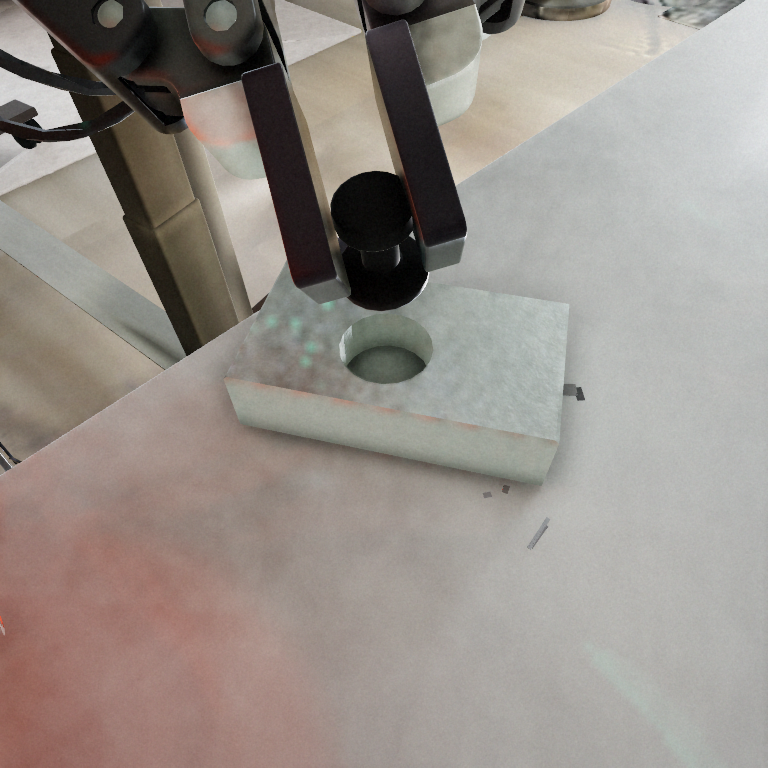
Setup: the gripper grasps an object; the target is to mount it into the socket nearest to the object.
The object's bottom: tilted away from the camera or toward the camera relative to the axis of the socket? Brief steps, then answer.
If it were straight, the object would be seen about 49° from end-on
It's seen about 38° from end-on
Its top leans 49 - 38 = 11° toward the camera, so its bottom points away from the camera
=> Away
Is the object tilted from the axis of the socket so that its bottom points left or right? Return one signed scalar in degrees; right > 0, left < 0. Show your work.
Bottom at (383, 274)
20 mm back along its center line: (373, 208)
If it were straight, that would be at (382, 193)
The difference has a component of 8.6 px left
At about 5.32 px/mm, that's 8.6 / 5.32 = 1.6 mm
Its top leans asin(1.6 / 20) = 5° that way, so its bottom points right
=> 5
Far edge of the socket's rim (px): (385, 313)
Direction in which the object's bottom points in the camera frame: [0.09, 0.45, 0.89]
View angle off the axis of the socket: 42°
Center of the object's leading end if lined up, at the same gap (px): (384, 273)
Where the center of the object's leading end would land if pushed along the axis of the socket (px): (384, 348)
